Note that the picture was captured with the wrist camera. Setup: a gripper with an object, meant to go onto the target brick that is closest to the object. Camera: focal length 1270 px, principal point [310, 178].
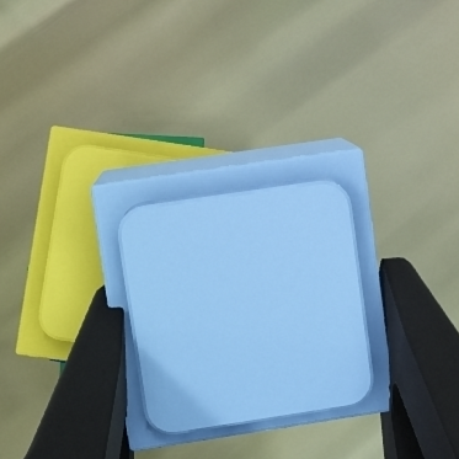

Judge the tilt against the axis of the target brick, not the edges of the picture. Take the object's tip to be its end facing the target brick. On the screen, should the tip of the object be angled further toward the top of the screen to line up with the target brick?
No

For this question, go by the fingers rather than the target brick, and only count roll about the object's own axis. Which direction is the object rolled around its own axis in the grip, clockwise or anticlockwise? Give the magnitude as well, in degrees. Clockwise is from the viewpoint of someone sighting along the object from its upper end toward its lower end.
6.0° anticlockwise

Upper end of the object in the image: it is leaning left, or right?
left

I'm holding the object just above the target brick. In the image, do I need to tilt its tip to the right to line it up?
No

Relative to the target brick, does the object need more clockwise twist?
Yes.

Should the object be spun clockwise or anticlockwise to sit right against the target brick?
clockwise

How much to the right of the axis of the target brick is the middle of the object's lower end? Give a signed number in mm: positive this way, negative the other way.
+12

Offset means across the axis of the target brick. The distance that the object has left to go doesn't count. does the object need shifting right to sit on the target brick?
no

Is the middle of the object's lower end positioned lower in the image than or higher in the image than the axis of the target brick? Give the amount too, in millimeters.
3 mm lower

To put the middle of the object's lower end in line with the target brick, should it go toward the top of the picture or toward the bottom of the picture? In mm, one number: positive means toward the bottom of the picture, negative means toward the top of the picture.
-3

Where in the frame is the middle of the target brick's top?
[149, 251]

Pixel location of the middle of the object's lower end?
[239, 272]

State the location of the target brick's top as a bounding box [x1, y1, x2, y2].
[33, 139, 260, 363]

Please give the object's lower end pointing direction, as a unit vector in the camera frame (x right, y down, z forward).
[-0.10, -0.10, 0.99]

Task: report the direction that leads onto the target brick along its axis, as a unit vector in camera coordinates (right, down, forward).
[-0.14, 0.12, 0.98]

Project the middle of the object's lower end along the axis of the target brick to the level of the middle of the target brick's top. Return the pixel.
[236, 274]

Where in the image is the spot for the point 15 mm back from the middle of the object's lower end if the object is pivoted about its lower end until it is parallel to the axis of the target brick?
[250, 266]
